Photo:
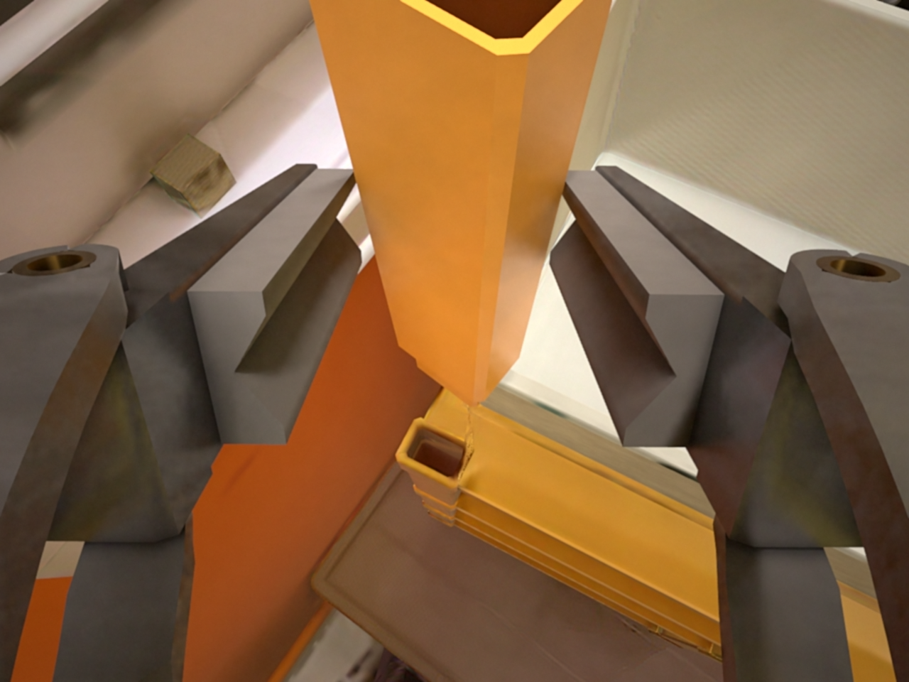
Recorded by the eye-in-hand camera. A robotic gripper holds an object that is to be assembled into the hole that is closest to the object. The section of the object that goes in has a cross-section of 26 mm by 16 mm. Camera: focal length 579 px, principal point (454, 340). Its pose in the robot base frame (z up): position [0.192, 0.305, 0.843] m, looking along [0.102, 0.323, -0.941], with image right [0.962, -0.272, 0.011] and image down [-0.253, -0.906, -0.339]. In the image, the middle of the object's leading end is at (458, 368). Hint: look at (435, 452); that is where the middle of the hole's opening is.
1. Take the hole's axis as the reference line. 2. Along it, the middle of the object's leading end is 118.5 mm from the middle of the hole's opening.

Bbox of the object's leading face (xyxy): [413, 329, 503, 410]
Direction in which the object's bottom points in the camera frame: [0.01, 0.39, 0.92]
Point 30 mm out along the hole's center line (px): (433, 442)
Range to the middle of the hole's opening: 30.9 cm
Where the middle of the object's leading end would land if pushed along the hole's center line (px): (454, 434)

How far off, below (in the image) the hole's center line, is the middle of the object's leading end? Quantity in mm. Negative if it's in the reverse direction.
-10

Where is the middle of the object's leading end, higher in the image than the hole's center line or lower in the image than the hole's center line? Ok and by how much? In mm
Higher, 10 mm

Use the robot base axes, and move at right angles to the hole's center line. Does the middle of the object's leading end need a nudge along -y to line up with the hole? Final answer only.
Yes

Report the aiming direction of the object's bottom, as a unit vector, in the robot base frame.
[0.01, -0.05, -1.00]

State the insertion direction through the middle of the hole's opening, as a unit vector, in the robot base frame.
[0.00, 0.00, -1.00]

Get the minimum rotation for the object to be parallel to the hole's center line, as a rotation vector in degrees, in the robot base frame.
[3, 0, 0]

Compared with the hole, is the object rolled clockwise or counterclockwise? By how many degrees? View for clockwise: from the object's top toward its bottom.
Clockwise, 12°

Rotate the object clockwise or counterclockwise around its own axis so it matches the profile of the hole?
Counterclockwise

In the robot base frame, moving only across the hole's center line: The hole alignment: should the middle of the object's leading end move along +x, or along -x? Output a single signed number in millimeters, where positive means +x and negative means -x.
-12

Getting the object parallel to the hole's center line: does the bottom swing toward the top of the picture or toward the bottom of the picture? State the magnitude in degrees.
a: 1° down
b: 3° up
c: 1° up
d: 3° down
b

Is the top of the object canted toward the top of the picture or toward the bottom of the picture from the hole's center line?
Up

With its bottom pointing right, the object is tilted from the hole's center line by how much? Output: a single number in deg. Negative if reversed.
1
